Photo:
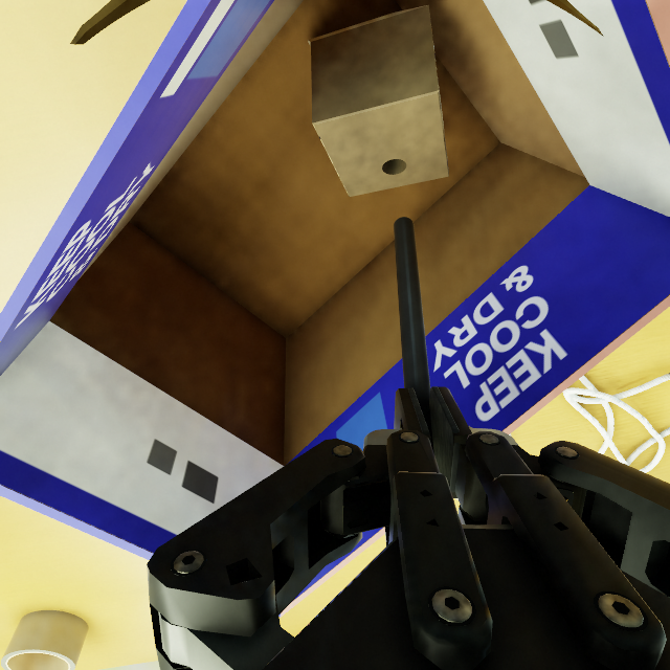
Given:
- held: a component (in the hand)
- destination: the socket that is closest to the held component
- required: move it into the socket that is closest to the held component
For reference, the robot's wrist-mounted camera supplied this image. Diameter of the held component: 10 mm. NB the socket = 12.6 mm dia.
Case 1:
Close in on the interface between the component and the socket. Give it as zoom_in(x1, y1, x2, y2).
zoom_in(310, 130, 470, 290)
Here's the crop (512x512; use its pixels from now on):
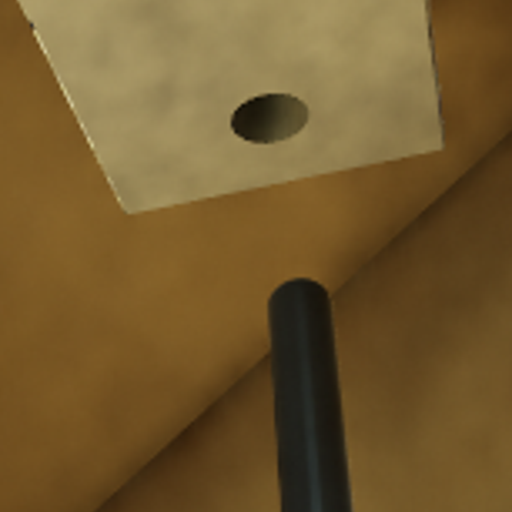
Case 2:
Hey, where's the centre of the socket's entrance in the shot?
[270, 119]
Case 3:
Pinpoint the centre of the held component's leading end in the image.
[298, 293]
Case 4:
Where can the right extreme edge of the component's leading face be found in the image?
[328, 290]
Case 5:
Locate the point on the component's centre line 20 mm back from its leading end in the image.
[306, 390]
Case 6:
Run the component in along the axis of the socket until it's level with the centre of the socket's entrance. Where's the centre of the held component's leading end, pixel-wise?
[283, 110]
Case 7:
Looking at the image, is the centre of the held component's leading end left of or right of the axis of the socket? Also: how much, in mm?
2 mm right
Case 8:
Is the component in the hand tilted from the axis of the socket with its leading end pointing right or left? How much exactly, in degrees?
0.0 degrees
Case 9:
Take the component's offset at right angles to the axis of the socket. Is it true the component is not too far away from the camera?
Yes
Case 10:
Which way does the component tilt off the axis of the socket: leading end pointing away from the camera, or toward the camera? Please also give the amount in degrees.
15.9 degrees away
